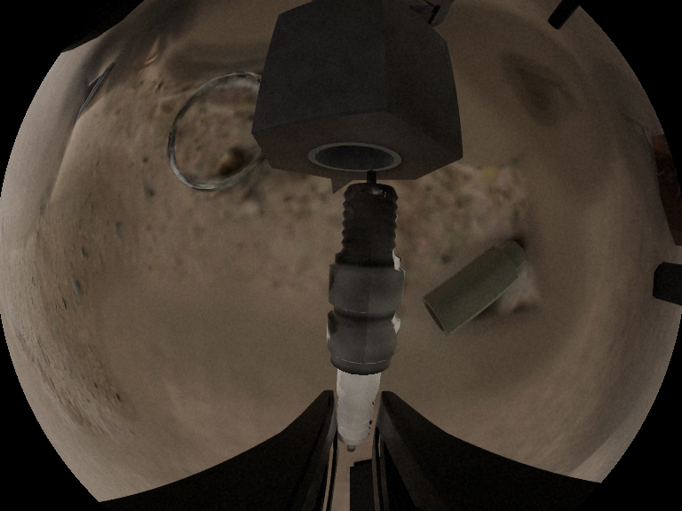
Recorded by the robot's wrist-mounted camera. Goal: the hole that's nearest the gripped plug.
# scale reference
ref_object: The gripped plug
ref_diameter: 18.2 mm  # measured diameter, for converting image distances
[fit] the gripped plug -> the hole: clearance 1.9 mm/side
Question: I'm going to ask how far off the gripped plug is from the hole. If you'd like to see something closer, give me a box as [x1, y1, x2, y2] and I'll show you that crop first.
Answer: [240, 100, 620, 480]
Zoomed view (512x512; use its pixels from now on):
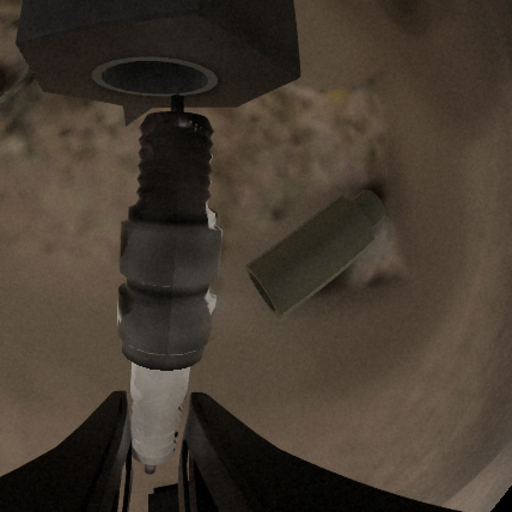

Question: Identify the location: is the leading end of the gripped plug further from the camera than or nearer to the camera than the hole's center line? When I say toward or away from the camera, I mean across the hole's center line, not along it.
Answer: Nearer

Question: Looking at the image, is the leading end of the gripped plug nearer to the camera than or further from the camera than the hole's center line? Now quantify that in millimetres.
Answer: Nearer, 8.0 mm

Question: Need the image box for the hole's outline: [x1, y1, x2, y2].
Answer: [101, 60, 208, 94]

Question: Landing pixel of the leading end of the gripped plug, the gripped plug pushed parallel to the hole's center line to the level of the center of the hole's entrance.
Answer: (178, 67)

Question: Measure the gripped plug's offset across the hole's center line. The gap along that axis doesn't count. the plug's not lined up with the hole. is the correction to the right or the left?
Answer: to the left

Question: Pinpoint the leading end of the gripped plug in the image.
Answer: (177, 93)

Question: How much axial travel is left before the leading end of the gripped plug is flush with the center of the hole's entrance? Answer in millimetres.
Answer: 5.1 mm

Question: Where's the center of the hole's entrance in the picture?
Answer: (154, 79)

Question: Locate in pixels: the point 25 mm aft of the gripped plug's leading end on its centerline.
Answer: (171, 231)
